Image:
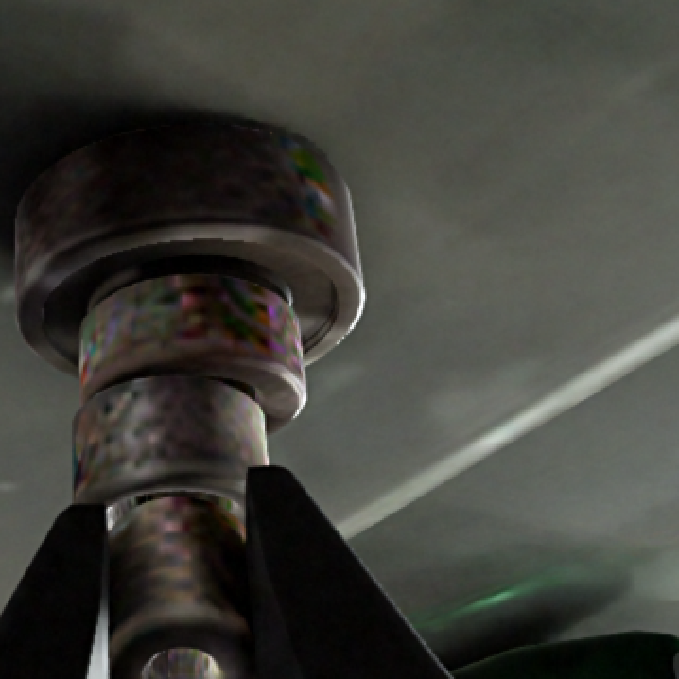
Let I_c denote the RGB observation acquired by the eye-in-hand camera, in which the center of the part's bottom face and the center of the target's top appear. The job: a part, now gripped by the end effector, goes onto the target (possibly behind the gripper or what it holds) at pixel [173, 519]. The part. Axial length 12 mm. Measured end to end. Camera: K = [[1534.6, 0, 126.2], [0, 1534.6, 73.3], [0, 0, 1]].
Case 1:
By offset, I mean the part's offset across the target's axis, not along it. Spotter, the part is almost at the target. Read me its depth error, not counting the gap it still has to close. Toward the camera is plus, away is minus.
+5 mm
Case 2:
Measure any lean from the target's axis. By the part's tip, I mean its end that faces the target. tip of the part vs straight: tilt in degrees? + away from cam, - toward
+25°
